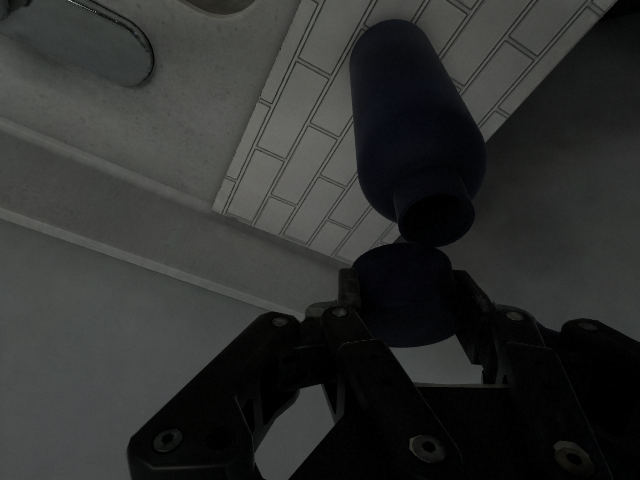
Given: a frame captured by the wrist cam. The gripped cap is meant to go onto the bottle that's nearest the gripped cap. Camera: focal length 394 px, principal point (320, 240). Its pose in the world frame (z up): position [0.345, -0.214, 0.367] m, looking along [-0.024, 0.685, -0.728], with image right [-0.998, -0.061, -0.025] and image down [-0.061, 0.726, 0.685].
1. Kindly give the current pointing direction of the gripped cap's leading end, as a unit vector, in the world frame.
[0.01, -0.19, -0.98]

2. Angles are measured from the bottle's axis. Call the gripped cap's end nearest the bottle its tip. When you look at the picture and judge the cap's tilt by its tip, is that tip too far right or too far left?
The tip is too far right.

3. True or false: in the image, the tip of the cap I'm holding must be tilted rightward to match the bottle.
False

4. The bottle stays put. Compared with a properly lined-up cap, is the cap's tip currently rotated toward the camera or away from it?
The tip is rotated 11° toward the camera.

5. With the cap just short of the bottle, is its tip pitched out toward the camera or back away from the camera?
Out toward the camera

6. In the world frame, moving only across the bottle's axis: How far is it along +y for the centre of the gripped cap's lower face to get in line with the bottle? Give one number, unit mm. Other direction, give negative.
-2

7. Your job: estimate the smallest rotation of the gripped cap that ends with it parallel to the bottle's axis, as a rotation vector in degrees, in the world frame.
[11, 1, 0]
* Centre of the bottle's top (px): (435, 221)
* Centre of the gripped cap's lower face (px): (399, 269)
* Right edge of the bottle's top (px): (475, 212)
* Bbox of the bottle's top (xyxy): [398, 190, 474, 247]
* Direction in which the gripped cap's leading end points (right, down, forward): [0.03, -0.81, 0.58]
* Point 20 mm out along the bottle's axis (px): (444, 250)
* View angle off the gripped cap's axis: 59°
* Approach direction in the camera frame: [0.02, -0.69, 0.73]
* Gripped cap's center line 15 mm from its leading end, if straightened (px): (404, 297)
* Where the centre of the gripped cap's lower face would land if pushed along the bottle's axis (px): (391, 221)
